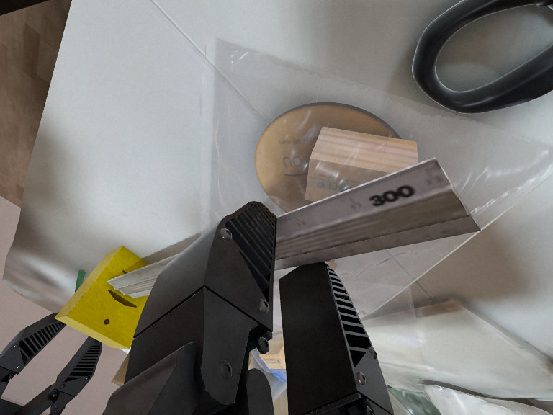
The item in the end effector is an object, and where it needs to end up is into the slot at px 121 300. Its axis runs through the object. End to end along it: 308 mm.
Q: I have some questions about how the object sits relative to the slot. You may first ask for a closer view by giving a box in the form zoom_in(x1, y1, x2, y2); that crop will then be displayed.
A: zoom_in(60, 210, 180, 330)
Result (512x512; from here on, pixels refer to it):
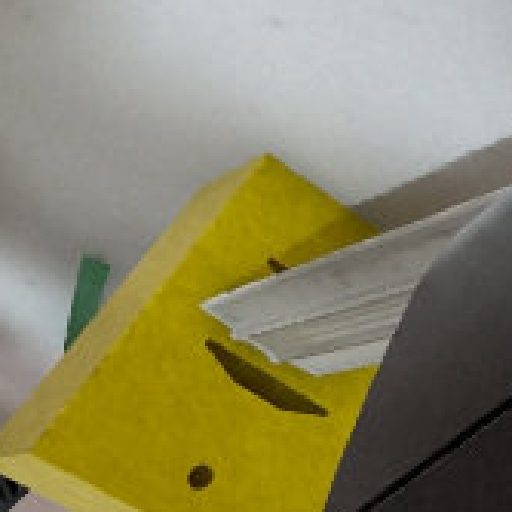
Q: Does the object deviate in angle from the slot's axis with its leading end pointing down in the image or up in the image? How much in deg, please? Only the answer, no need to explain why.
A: 0°
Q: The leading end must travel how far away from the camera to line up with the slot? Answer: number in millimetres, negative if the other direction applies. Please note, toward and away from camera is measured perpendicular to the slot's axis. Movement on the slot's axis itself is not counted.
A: 1.0
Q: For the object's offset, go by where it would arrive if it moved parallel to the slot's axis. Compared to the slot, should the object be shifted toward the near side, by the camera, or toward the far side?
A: Toward the far side, 1.0 mm.
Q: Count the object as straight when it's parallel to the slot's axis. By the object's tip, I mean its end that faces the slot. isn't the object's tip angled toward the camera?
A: no
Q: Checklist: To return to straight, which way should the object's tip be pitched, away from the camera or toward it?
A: The tip should be pitched 3° toward the camera.
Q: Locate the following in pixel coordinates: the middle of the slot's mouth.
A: [264, 385]
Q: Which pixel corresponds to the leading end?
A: [257, 344]
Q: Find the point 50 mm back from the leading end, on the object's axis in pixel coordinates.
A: [333, 323]
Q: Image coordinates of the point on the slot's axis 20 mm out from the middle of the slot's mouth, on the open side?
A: [297, 379]
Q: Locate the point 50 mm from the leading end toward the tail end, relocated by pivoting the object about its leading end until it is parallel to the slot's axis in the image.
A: [347, 320]
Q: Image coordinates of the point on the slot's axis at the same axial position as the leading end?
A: [267, 385]
